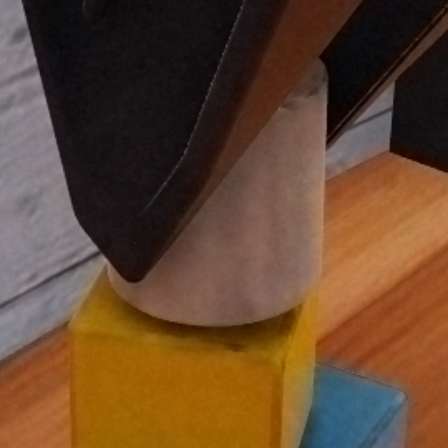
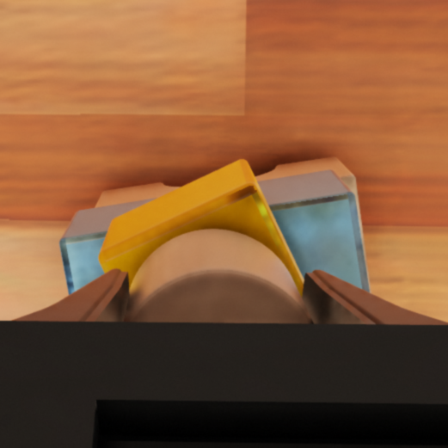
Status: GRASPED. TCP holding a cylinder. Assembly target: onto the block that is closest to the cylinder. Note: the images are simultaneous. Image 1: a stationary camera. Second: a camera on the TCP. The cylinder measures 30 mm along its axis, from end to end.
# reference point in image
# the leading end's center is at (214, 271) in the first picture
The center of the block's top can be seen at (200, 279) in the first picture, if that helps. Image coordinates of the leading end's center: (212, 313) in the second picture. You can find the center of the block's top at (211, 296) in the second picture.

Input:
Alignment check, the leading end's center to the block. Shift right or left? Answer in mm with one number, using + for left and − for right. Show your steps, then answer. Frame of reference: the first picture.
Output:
Leading end at (214, 271), block at (200, 279)
Gap along the axis ≈ 2.1 mm
Pushed straight on, it lands at (214, 285)
Its miss has a component of 14.2 px right
Scale that way ≈ 7.26 px/mm
Offset = 14.2 / 7.26 = 2.0 mm
Answer: 2.0

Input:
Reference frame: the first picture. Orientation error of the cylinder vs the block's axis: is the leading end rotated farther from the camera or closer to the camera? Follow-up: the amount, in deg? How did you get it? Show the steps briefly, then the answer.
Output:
Leading end at (214, 271)
10 mm back along its center line: (214, 207)
If it were straight, that would be at (216, 208)
The difference has a component of 1.0 px farther from the camera
At about 3.68 px/mm, that's 1.0 / 3.68 = 0.3 mm
Its rear end leans asin(0.3 / 10) = 2° that way, so its leading end points closer to the camera
Answer: Closer, 2°

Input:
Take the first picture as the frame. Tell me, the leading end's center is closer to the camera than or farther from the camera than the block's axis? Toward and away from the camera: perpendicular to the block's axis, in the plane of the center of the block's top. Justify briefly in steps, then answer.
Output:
The first picture: leading end at (214, 271), block at (200, 279)
The second picture: leading end at (212, 313), block at (211, 296)
Let g be the gap along the axis, d the offset away from the first picture's camera, and s the offset to the right in the first picture
s ≈ 2.0 mm
In the first picture it looks 1.1 mm out along the axis: 0.85 g + 0.53 d = 1.1
In the second picture it looks 0.0 mm across the axis (right is positive): 0.82 d + 0.57 s = 0.0
Solving: g = 2.2 mm, d = -1.4 mm
Answer: Closer

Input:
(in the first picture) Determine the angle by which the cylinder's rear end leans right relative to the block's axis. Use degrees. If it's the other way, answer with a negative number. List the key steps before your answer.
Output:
Leading end at (214, 271)
10 mm back along its center line: (214, 207)
If it were straight, that would be at (216, 208)
The difference has a component of 2.0 px left
At about 7.48 px/mm, that's 2.0 / 7.48 = 0.3 mm
Its rear end leans asin(0.3 / 10) = 2° that way, so its leading end points right
Answer: -2
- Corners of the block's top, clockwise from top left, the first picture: (129, 214), (322, 240), (283, 357), (64, 323)
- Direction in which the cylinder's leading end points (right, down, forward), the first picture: [0.01, 0.91, 0.42]
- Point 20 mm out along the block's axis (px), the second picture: (214, 335)
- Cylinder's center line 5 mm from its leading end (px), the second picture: (213, 322)
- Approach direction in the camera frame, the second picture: [0.04, -0.11, 0.99]
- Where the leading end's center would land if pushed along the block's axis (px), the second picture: (212, 309)

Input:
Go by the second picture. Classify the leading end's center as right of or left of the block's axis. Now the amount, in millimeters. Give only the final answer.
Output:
0.0 mm
